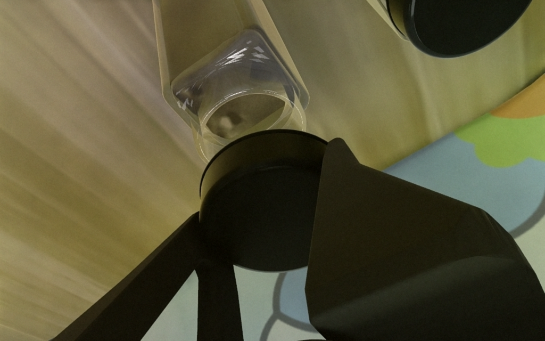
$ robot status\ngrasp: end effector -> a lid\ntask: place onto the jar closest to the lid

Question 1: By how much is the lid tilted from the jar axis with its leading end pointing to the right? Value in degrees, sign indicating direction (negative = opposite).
7.8
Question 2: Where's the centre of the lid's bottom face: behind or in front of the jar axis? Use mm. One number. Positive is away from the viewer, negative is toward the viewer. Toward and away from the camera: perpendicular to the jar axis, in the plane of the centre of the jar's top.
-0.1
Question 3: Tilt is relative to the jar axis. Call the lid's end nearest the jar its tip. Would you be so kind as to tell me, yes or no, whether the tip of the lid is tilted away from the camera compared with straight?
Yes
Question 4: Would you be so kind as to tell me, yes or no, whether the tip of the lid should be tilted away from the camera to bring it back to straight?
No
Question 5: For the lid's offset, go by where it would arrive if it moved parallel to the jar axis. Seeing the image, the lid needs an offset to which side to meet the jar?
The left
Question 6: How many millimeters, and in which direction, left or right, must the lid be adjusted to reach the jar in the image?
1.9 mm, left
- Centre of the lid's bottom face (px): (276, 191)
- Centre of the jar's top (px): (251, 135)
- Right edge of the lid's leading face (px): (350, 174)
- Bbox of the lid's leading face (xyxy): [199, 128, 351, 242]
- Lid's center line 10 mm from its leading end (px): (279, 215)
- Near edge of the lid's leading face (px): (258, 130)
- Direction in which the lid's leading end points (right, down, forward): [-0.07, -0.63, 0.77]
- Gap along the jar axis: 26.0 mm
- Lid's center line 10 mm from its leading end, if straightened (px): (284, 217)
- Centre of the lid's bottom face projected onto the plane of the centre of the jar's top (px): (257, 134)
